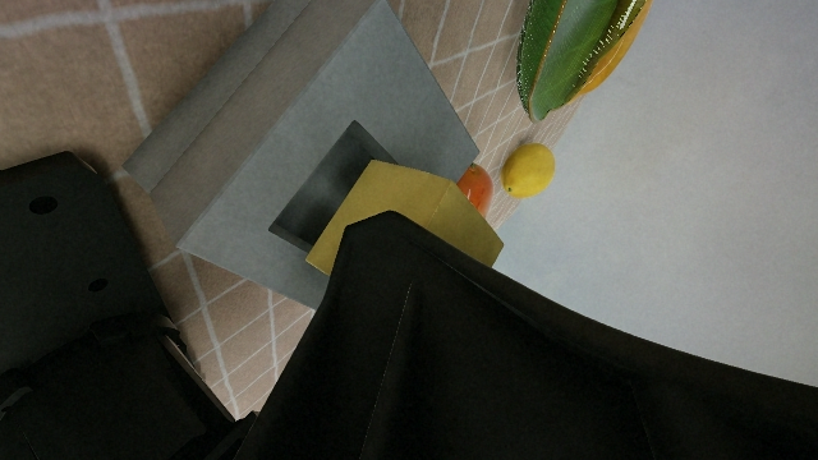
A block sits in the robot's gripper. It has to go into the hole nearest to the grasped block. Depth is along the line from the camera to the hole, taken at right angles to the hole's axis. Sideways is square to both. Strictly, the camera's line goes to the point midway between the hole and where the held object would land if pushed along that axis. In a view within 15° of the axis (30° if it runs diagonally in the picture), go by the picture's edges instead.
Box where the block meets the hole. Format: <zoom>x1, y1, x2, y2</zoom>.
<zoom>180, 50, 500, 370</zoom>
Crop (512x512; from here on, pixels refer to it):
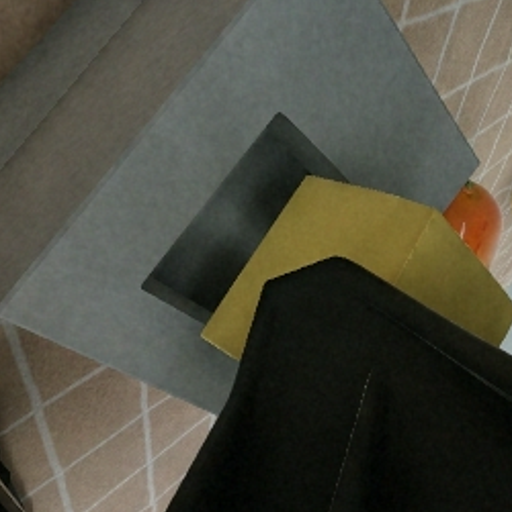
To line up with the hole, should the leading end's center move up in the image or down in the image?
Up
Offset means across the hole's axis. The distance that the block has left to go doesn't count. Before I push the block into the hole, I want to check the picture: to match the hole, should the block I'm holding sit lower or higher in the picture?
higher
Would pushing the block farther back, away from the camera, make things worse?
Yes
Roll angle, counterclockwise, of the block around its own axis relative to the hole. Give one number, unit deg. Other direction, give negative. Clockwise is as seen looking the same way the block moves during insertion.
0
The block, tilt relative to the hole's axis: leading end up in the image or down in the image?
Down
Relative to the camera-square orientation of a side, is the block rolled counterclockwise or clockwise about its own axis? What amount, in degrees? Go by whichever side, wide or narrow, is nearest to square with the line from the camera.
Clockwise, 11°
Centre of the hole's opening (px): (280, 252)
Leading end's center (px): (310, 294)
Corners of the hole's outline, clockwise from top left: (281, 106), (389, 226), (279, 370), (138, 286)
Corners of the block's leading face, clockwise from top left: (306, 169), (397, 264), (313, 402), (197, 333)
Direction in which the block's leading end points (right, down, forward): [-0.69, -0.27, 0.67]
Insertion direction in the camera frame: [-0.62, -0.39, 0.68]
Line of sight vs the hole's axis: 39°
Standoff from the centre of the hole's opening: 5.2 mm
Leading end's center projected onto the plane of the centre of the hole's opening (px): (295, 284)
